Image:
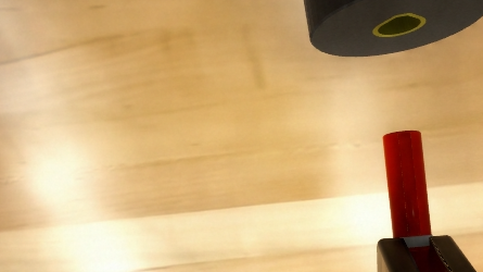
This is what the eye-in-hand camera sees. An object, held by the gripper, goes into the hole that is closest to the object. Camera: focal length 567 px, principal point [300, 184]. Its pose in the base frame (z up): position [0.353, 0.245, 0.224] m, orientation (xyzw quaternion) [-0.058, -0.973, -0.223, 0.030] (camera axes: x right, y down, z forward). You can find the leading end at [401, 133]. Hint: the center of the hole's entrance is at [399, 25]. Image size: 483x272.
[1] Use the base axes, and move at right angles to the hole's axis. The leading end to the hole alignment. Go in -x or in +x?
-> -x

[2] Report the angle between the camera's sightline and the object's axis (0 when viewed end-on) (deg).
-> 80.6 degrees

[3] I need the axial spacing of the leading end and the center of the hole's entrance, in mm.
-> 32.2 mm

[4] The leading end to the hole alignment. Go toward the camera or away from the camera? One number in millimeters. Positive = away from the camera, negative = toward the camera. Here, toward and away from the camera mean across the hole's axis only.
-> -0.2

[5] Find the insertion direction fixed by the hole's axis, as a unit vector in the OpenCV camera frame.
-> [-0.16, -0.98, 0.09]

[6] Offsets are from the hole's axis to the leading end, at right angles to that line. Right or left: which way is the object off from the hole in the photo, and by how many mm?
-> Left, 4.9 mm

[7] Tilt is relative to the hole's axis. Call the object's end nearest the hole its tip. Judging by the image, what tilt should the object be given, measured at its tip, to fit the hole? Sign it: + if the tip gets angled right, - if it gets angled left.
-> -4.0°

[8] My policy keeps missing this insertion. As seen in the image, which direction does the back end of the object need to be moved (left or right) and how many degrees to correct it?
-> Right, 4.0 degrees

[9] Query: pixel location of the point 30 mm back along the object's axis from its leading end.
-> [412, 235]

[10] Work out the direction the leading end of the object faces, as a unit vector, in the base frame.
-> [-0.04, -0.85, -0.52]

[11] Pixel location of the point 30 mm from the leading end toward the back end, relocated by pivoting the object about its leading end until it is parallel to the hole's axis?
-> [419, 234]

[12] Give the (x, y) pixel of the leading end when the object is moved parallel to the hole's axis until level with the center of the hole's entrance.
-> [383, 29]

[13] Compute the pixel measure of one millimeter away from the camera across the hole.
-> 1.1

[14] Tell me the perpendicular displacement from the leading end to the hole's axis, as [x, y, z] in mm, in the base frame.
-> [-4.7, -0.8, 1.1]

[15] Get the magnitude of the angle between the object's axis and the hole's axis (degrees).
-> 4.1 degrees
